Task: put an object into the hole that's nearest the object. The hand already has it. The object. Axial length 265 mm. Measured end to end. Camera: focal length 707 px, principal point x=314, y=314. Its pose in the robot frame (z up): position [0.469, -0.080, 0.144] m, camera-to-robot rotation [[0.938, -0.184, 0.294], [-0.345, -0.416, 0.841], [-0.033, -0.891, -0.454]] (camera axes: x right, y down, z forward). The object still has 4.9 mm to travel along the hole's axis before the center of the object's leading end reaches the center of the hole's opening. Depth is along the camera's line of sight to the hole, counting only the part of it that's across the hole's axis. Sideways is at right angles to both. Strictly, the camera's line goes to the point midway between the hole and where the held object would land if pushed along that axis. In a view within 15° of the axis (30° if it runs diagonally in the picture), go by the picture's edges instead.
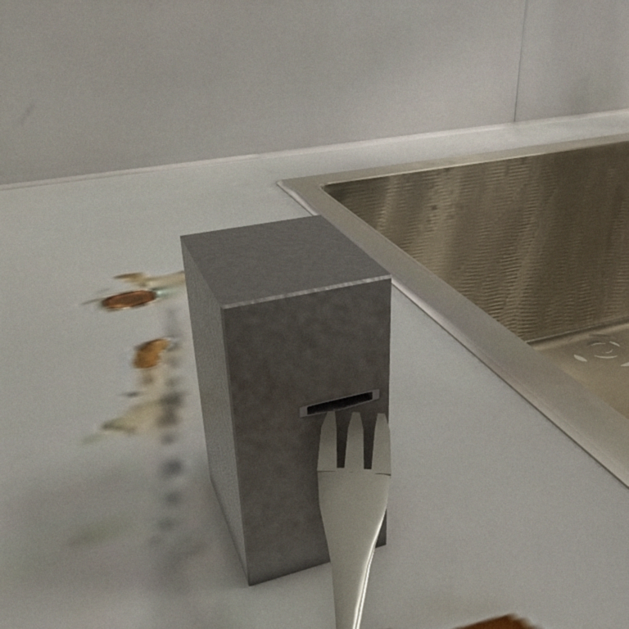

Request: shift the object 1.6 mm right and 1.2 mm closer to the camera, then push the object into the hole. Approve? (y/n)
No. That move goes the wrong way. Tilt the object's tail end 27° right, pivoting on its leading end. Shift the object 1.6 mm left and 1.2 mm closer to the camera. Then guide it straight in.

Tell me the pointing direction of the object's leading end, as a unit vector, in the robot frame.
[0.41, 0.89, 0.21]

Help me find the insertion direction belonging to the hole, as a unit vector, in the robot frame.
[0.00, 1.00, 0.00]

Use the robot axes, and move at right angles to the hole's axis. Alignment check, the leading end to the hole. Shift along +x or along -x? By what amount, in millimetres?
-x, 1.9 mm

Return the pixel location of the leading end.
x=356, y=414

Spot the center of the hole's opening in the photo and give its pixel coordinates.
x=340, y=403

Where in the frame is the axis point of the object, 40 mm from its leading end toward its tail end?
x=350, y=573

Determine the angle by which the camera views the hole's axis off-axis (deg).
40°

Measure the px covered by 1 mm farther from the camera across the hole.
3.3

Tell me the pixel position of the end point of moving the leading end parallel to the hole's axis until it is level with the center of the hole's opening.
x=347, y=403
